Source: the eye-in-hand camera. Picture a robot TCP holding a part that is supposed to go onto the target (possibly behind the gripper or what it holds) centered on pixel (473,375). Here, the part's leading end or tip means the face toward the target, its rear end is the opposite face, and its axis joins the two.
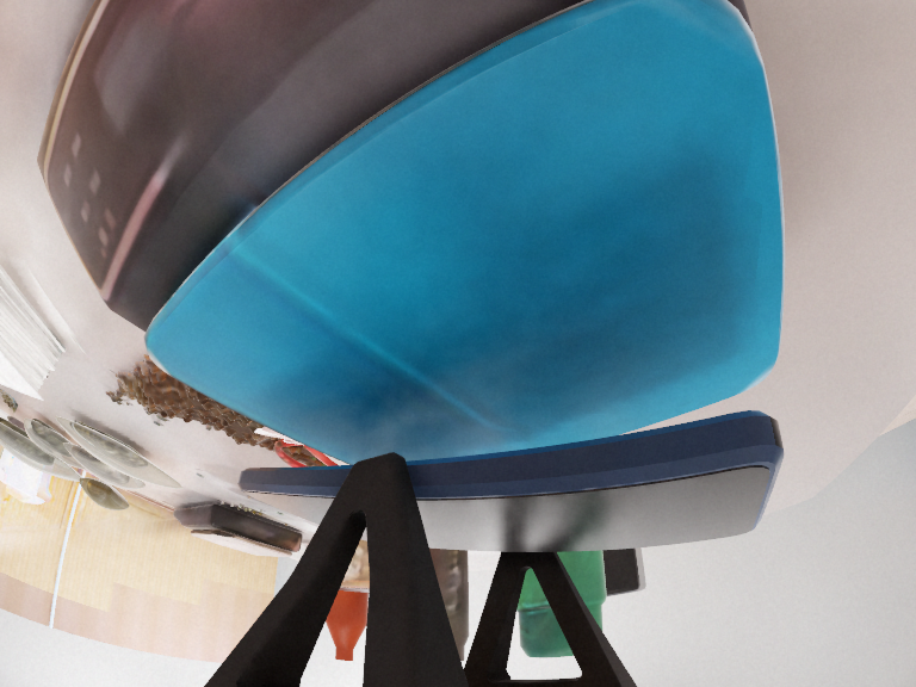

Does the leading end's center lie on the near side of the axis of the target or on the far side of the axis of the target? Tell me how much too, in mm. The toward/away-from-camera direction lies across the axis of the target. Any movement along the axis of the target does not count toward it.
27 mm to the far side
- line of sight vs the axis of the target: 57°

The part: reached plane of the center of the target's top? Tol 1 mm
no
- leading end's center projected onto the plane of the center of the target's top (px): (469, 419)

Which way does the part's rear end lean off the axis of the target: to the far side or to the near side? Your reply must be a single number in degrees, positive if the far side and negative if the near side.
2

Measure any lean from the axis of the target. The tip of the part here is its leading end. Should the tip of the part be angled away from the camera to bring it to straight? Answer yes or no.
yes
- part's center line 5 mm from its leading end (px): (467, 518)
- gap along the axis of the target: 29 mm
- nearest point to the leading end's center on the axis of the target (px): (475, 474)
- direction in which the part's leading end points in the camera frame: [0.14, -0.80, 0.58]
